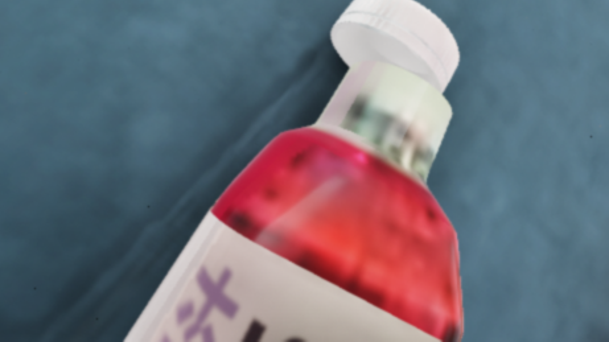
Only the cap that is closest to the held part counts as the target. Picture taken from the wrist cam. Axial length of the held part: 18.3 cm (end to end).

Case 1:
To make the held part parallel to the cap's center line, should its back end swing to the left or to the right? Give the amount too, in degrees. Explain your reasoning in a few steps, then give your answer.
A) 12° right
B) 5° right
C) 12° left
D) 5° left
Leading end at [398, 94]
50 mm back along its center line: [315, 254]
If it were straight, that would be at [301, 243]
The difference has a component of 17.3 px to the right
At about 3.87 px/mm, that's 17.3 / 3.87 = 4.5 mm
Its back end leans asin(4.5 / 50) = 5° that way, so its leading end points to the left
Answer: D
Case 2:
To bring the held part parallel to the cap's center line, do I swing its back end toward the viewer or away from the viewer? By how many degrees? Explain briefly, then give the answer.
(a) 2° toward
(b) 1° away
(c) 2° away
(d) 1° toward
If it were straight, the held part would be seen about 69° from end-on
It's seen about 67° from end-on
Its back end leans 69 - 67 = 2° toward the viewer, so its leading end points away from the viewer
Answer: c
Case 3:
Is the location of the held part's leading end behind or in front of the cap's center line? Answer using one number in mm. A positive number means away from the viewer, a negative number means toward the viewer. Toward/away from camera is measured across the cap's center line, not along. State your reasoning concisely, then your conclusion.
Leading end at [398, 94], cap at [382, 66]
Gap along the axis ≈ 5.4 mm
Pushed straight in, it lands at [407, 80]
Its miss has a component of 1.2 px toward the viewer
Scale that way ≈ 1.32 px/mm
Offset = 1.2 / 1.32 = 0.9 mm
Answer: -0.9
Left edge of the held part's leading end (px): [349, 68]
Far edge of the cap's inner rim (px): [374, 83]
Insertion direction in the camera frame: [0.56, -0.80, 0.23]
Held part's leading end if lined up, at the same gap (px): [373, 79]
